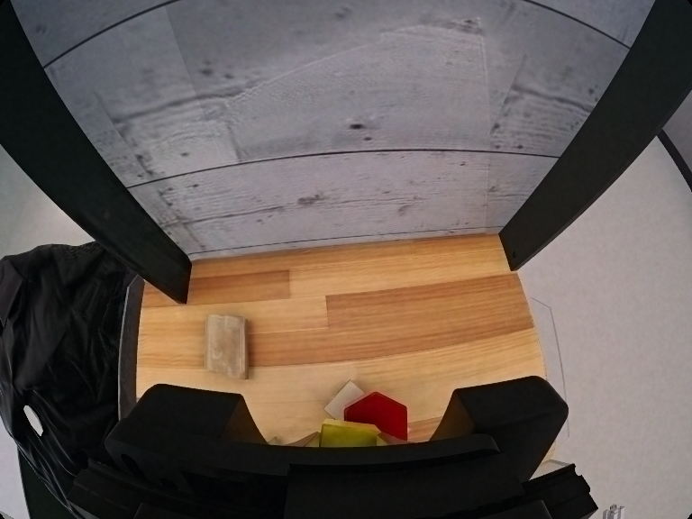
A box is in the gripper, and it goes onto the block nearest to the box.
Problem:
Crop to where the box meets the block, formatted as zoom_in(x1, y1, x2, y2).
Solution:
zoom_in(170, 299, 390, 519)
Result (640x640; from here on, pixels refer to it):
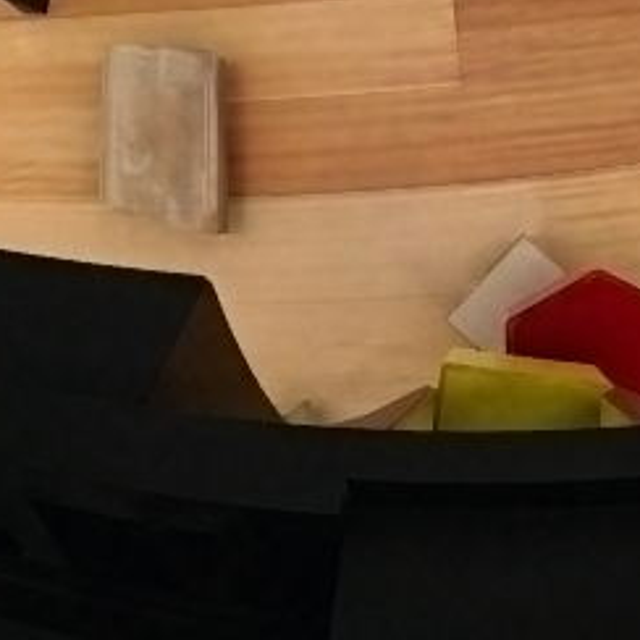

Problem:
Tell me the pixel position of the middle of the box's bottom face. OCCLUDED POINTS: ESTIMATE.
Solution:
(514, 426)

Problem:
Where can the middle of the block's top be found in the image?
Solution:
(600, 369)

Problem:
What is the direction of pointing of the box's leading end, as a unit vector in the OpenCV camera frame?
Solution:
[0.00, 0.43, 0.90]

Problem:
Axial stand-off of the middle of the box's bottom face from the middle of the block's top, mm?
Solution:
Unclear when looking along the axis: probably 1 to 20 mm. A side view would settle it.

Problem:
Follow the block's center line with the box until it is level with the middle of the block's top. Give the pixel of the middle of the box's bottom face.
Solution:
(514, 423)

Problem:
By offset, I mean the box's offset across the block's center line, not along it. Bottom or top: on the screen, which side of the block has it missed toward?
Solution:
bottom

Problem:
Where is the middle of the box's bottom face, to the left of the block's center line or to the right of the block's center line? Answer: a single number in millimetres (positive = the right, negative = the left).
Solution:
-17.1

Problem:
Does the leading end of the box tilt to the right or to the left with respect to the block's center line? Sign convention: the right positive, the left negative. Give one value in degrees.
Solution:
0.7
